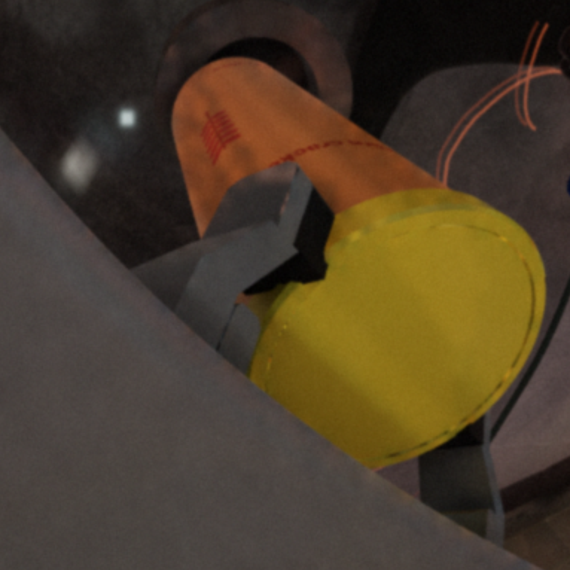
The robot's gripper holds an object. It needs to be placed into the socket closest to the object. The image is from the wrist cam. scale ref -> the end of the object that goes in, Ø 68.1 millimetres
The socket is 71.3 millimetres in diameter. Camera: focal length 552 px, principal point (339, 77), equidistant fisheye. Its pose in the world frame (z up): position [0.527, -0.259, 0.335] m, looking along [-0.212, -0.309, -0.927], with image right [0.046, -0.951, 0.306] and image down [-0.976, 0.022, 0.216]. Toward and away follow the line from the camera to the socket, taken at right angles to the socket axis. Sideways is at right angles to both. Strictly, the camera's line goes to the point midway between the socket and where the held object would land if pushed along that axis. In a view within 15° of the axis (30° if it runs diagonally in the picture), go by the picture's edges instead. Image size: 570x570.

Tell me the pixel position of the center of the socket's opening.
(256, 101)

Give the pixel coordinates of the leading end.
(235, 120)

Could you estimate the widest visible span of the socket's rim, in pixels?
128 px

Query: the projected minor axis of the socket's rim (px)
122 px

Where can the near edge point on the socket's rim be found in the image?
(227, 44)

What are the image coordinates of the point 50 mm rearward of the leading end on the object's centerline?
(255, 148)

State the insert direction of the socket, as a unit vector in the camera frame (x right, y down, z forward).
[-0.31, -0.22, 0.93]

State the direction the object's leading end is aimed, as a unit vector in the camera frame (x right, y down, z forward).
[-0.35, -0.18, 0.92]

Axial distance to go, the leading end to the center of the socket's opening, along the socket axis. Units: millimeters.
Unclear from this far: roughly 0 to 31 mm. A closer look would help.

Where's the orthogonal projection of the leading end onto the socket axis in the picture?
(260, 107)

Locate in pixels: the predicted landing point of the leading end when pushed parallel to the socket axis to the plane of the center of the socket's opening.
(232, 113)

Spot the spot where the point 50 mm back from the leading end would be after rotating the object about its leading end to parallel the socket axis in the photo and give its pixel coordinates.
(249, 152)

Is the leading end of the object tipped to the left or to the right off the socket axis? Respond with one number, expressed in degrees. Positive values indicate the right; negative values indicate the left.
-3

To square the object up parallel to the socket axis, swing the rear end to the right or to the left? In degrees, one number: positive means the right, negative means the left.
-3

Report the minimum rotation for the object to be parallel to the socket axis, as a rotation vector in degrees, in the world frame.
[-3, -2, 0]

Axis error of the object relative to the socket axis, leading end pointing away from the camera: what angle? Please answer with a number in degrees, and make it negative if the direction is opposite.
1

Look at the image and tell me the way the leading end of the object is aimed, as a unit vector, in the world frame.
[-0.04, 0.05, -1.00]

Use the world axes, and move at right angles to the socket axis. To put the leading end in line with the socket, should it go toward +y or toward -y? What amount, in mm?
-y, 13.6 mm
